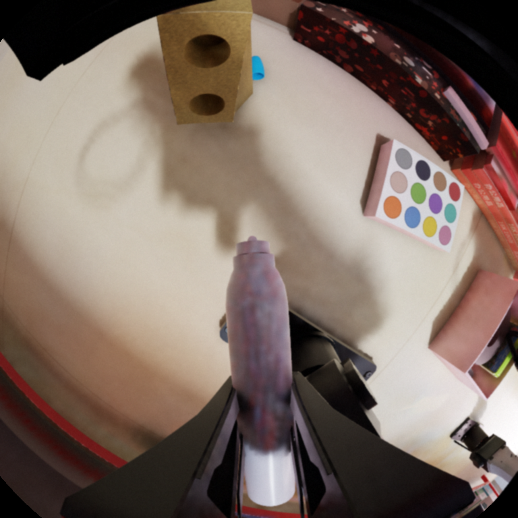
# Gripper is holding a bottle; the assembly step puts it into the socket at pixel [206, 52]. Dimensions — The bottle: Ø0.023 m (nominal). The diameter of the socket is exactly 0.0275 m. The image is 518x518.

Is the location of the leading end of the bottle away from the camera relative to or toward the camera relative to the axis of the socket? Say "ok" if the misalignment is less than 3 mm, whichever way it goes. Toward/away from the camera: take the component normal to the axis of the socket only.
Toward

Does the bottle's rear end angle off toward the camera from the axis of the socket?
Yes

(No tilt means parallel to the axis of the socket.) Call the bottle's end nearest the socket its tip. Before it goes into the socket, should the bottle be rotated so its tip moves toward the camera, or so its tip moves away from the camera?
It should be rotated so its tip moves toward the camera.

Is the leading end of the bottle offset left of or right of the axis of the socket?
Right

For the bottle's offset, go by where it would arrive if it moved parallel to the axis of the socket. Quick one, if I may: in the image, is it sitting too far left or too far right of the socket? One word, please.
right

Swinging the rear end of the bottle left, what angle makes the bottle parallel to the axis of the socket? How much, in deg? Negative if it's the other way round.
-1
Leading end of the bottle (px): [252, 235]
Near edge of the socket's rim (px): [206, 34]
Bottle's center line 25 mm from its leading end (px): [256, 302]
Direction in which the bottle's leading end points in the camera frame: [-0.07, -0.99, 0.13]
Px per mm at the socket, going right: 1.7
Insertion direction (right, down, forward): [-0.08, -1.00, 0.04]
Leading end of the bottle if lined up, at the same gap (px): [204, 240]
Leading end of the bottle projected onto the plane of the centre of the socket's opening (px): [239, 46]
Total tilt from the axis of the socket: 5°
